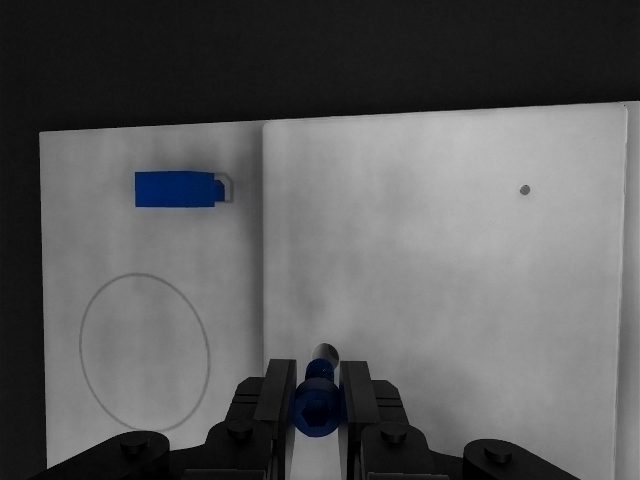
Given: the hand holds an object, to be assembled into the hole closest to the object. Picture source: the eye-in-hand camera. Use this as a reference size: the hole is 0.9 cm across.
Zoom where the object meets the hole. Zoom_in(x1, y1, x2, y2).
zoom_in(190, 250, 380, 440)
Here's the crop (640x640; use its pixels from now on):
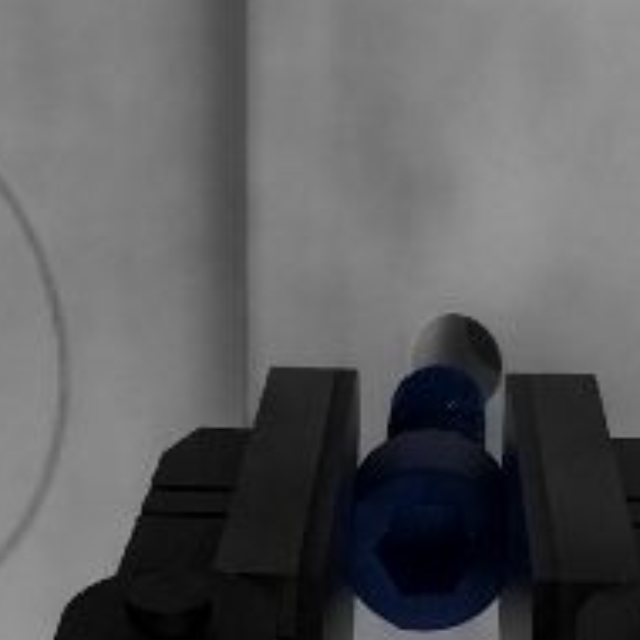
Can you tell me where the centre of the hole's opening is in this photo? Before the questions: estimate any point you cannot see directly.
[455, 362]
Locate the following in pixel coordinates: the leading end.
[438, 409]
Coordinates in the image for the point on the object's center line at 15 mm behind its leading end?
[432, 479]
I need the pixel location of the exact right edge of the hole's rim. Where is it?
[500, 367]
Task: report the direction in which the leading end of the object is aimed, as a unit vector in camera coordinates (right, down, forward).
[0.03, -0.16, 0.99]
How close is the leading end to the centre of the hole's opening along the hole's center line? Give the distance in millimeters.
14.4 mm
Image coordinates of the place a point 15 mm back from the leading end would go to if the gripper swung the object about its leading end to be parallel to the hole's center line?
[365, 457]
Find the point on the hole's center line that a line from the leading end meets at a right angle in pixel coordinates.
[392, 401]
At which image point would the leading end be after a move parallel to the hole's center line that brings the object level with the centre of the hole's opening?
[498, 369]
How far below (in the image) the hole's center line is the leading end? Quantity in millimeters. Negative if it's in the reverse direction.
+0.3
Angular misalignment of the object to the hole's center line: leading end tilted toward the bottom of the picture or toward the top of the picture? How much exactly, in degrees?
6° up
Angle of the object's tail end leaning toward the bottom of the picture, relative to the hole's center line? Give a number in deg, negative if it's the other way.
+6
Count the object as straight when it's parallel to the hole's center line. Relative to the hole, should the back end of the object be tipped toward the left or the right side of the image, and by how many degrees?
Toward the left side, 21 degrees
